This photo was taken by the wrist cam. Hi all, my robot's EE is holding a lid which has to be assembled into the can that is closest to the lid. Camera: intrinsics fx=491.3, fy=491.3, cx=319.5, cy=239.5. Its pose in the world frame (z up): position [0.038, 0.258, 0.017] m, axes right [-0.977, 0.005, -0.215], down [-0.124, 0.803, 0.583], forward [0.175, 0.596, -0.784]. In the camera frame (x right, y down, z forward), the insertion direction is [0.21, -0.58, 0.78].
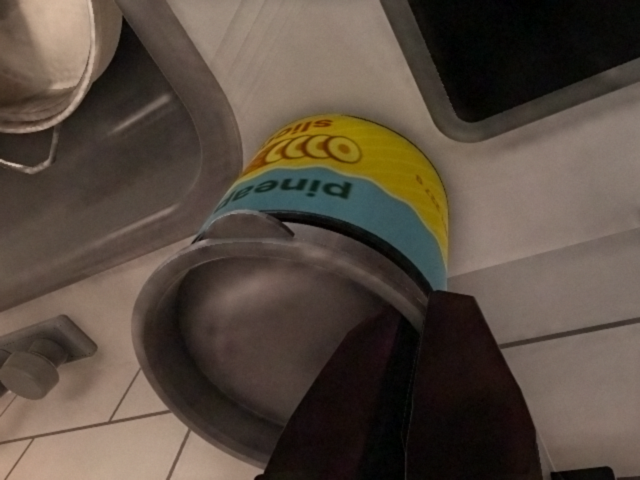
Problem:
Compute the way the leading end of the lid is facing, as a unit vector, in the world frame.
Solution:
[-0.01, 0.06, -1.00]
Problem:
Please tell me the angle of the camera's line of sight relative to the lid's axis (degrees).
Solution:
47°
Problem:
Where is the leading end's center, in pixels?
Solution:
(300, 339)
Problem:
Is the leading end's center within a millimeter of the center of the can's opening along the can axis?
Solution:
no
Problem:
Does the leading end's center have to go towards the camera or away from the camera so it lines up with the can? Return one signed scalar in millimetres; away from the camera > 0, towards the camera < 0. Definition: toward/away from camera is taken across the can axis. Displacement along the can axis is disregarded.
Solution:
4.5
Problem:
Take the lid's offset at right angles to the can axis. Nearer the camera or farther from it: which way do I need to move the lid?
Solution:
Farther from it.
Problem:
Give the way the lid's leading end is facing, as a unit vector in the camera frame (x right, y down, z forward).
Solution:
[0.22, -0.54, 0.81]
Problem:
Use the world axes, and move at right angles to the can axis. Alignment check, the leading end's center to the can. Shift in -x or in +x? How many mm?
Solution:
+x, 1.4 mm
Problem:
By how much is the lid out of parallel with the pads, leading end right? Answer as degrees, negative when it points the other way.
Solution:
1
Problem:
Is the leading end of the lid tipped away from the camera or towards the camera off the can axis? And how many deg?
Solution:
away, 3°
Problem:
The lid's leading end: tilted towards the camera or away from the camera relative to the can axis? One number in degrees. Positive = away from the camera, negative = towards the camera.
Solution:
3
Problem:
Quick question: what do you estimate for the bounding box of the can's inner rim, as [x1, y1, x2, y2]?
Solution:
[182, 218, 436, 406]
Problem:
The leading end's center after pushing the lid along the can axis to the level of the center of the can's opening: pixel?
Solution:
(309, 314)
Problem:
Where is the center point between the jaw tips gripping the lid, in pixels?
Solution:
(438, 345)
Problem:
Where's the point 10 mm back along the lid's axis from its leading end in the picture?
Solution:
(288, 375)
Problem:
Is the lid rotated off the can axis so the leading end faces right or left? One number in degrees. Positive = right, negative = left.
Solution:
1
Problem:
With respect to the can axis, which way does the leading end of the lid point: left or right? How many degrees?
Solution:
right, 1°
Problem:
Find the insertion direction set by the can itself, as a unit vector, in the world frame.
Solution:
[0.00, 0.00, -1.00]
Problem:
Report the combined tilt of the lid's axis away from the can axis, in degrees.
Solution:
3°
